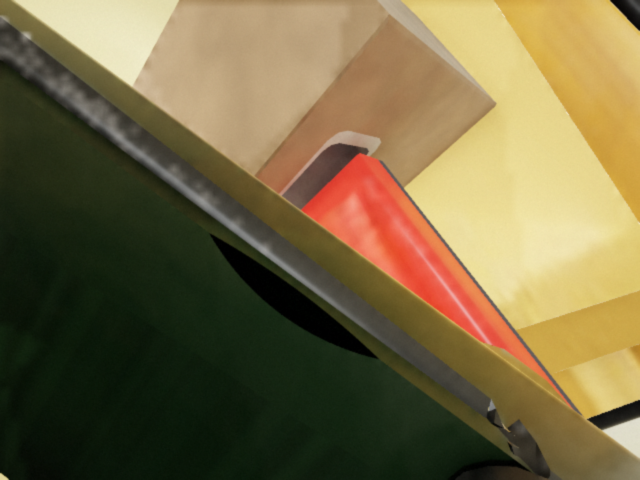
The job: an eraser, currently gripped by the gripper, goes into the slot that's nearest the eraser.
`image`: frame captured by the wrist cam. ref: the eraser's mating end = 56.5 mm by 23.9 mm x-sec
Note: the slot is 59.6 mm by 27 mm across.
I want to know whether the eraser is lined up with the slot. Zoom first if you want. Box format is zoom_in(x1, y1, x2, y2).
zoom_in(150, 10, 430, 290)
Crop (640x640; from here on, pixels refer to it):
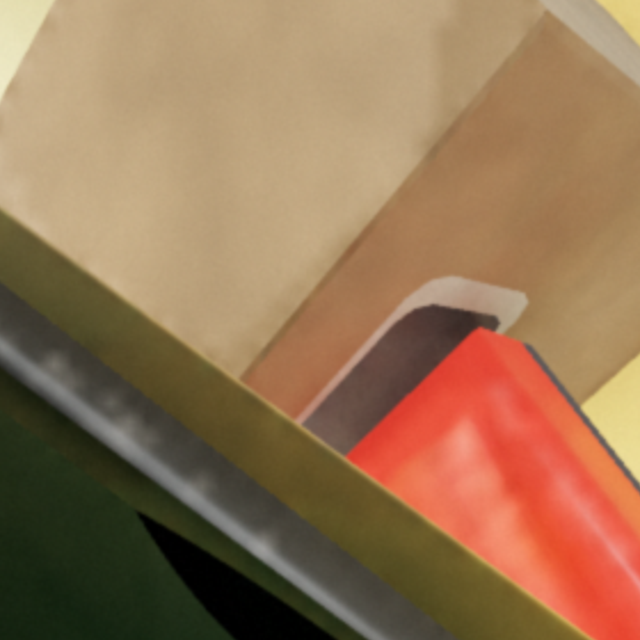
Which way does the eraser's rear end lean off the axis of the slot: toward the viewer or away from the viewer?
Toward
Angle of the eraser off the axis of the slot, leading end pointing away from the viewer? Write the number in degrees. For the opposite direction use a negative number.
4
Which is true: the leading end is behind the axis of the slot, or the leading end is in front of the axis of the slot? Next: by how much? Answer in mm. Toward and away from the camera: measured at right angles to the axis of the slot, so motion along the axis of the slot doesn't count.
1 mm in front
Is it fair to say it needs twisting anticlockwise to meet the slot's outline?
Yes
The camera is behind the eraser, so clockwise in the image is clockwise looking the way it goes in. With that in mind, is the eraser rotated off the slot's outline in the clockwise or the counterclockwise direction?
It's rotated off in the clockwise direction.
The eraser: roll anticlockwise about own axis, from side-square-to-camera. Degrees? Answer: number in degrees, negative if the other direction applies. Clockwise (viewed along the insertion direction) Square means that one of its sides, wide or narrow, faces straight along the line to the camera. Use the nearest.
26
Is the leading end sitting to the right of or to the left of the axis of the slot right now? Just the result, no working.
Right
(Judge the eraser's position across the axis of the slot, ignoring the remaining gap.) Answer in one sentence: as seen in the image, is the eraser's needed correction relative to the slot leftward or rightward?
Its needed correction is leftward.
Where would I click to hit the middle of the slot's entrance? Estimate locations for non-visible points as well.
[334, 447]
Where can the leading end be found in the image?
[370, 463]
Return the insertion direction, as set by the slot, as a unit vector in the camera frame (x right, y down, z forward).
[-0.54, -0.80, 0.27]
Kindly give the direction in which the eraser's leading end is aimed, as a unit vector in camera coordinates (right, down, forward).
[-0.52, -0.79, 0.34]
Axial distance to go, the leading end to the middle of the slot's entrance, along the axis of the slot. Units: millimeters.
6 mm
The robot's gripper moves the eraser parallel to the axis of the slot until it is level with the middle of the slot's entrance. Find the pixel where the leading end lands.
[351, 434]
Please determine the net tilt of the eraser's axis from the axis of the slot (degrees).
4
